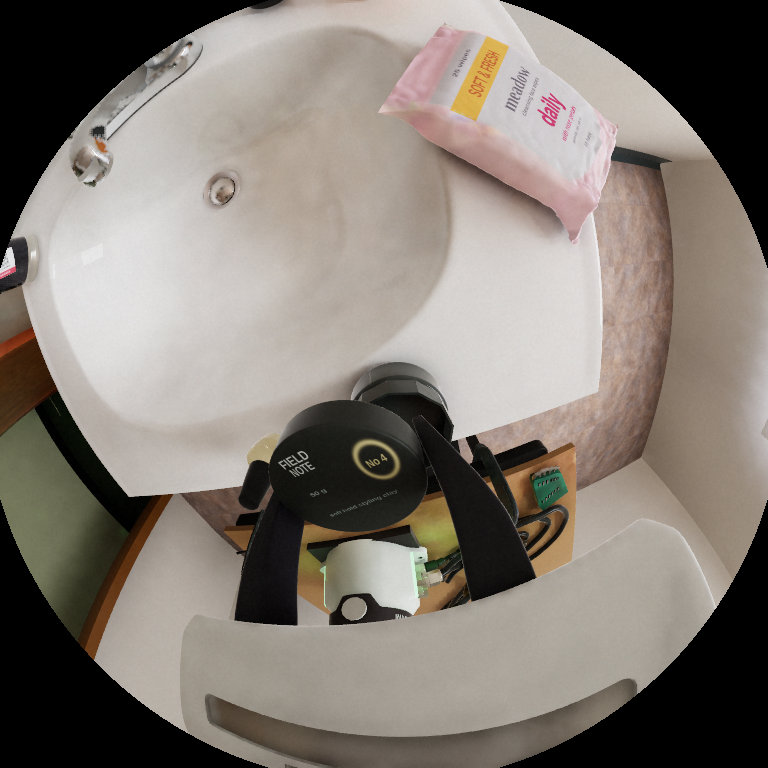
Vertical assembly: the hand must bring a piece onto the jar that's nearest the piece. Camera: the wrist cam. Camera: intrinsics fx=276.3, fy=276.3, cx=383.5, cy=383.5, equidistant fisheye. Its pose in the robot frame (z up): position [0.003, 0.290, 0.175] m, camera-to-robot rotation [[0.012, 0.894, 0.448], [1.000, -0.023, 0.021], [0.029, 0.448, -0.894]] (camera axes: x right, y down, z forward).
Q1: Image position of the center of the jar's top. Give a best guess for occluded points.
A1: (400, 439)

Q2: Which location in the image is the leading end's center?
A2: (349, 461)

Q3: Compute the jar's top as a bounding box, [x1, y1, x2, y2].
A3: [347, 392, 453, 476]

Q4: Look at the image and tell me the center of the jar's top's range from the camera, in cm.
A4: 17.0 cm

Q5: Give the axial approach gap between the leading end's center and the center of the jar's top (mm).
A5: 29.9 mm

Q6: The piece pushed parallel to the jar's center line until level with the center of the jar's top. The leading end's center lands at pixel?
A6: (353, 427)

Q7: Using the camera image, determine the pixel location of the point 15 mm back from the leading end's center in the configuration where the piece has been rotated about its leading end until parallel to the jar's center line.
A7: (347, 482)

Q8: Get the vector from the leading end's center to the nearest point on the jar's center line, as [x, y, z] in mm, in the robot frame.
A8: [9.9, 28.4, 0.0]

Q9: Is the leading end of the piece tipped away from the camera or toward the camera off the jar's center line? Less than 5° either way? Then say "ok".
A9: ok

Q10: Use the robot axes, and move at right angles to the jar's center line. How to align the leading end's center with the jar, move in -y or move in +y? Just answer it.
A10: +y

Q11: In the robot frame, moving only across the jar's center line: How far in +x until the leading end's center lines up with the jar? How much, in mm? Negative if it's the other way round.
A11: 9.9

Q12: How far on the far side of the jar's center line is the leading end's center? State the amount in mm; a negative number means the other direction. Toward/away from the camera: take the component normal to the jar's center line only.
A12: -9.6

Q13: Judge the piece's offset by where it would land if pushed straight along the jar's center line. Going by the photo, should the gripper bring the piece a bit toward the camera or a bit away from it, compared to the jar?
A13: A bit away from the camera, 9.6 mm.

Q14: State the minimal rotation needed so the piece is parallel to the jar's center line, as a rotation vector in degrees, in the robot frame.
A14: [0, 0, 0]
